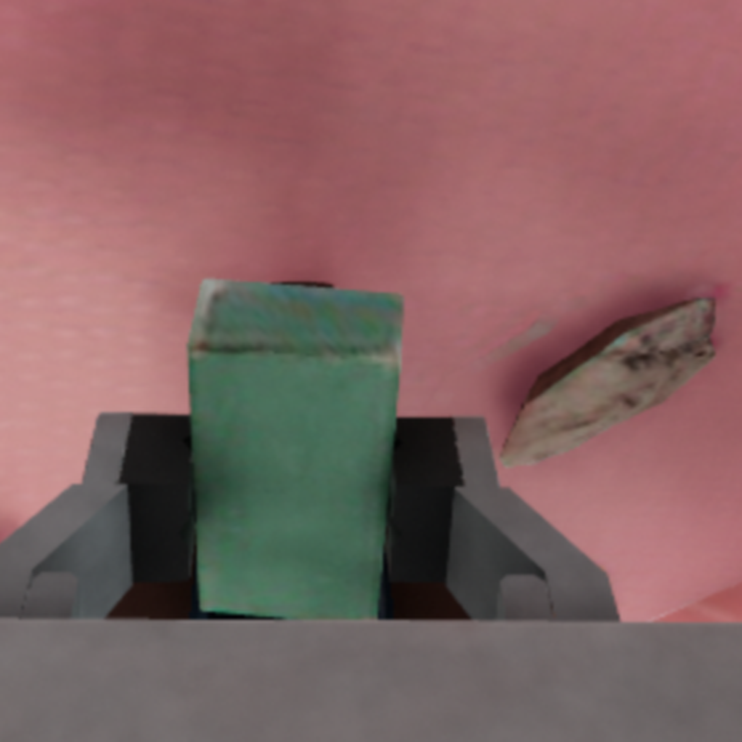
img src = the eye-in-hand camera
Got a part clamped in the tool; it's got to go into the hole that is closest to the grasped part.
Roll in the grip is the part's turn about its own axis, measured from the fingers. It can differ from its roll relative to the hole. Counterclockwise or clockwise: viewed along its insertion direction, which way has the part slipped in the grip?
It has slipped clockwise in the grip.
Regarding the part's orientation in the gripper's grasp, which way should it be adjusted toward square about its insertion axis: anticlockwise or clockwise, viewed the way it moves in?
Anticlockwise
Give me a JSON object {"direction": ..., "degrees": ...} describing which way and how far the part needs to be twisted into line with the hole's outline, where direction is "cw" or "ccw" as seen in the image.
{"direction": "ccw", "degrees": 5}
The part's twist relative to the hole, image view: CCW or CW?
CW
